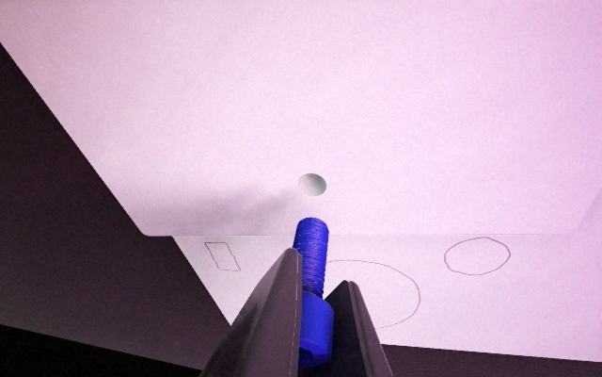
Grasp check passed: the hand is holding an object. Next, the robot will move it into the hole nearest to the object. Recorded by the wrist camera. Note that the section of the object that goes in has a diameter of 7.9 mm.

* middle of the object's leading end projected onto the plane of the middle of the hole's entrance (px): (321, 179)
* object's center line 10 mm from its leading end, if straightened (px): (307, 262)
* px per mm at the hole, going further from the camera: 2.6
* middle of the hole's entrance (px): (311, 185)
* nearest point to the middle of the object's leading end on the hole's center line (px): (301, 235)

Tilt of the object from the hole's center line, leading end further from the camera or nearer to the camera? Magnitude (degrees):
1° nearer
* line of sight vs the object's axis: 48°

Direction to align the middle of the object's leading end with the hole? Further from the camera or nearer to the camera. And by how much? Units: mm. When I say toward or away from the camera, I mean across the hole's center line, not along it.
3.0 mm further
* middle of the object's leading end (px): (312, 228)
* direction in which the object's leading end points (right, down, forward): [0.15, -0.63, 0.77]
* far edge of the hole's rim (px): (309, 196)
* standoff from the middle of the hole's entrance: 20.5 mm
